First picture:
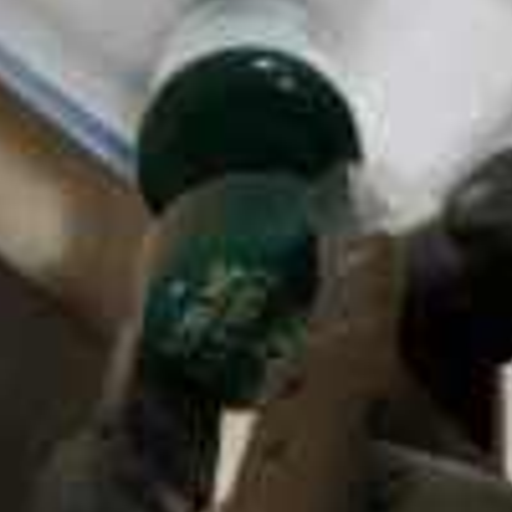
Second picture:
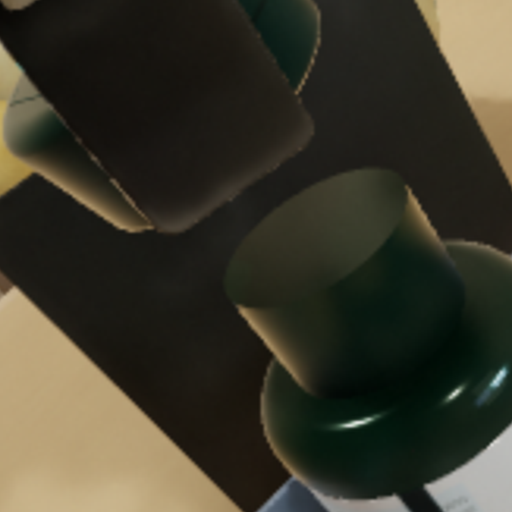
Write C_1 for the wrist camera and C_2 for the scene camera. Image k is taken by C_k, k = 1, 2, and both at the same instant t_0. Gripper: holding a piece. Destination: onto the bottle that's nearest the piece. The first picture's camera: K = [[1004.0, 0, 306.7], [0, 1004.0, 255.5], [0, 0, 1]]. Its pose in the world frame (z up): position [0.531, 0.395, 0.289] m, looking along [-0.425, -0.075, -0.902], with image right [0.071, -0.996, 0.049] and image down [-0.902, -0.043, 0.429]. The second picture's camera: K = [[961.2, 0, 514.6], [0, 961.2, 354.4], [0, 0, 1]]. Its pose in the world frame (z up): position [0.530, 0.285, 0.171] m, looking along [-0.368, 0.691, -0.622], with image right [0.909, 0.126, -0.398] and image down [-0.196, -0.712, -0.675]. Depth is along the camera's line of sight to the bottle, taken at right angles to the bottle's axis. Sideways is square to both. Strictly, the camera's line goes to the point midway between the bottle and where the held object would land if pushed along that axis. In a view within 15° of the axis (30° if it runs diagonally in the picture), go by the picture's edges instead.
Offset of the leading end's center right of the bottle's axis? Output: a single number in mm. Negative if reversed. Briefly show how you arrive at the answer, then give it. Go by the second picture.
Leading end at [214, 113], bottle at [314, 234]
Gap along the axis ≈ 22.4 mm
Pushed straight on, it lands at [303, 238]
Its miss has a component of 10.9 px left
Scale that way ≈ 6.79 px/mm
Offset = 10.9 / 6.79 = 1.6 mm
Final answer: -1.6
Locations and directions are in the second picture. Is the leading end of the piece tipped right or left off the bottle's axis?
right
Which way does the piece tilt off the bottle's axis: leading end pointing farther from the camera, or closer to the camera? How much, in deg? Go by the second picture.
farther, 2 degrees
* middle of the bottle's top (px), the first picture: [248, 208]
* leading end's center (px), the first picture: [248, 266]
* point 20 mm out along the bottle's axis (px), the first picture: [248, 251]
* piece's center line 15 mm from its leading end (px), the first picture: [262, 320]
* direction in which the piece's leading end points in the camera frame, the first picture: [-0.20, -0.58, 0.79]
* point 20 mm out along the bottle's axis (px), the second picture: [236, 123]
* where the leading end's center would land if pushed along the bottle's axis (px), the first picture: [249, 217]
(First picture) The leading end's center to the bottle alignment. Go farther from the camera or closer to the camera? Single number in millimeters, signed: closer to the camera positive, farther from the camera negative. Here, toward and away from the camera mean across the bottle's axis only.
1.9
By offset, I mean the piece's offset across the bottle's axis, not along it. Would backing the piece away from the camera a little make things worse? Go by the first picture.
Yes
